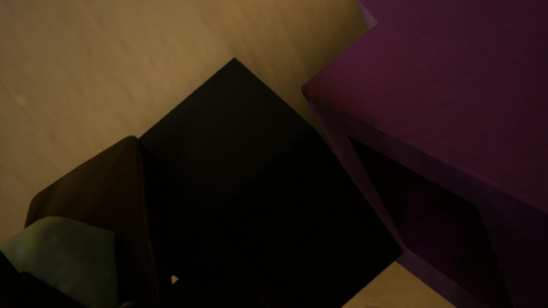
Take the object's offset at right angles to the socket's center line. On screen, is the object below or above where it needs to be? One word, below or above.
above
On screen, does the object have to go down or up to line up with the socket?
Down
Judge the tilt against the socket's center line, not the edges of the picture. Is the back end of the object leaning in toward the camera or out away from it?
away
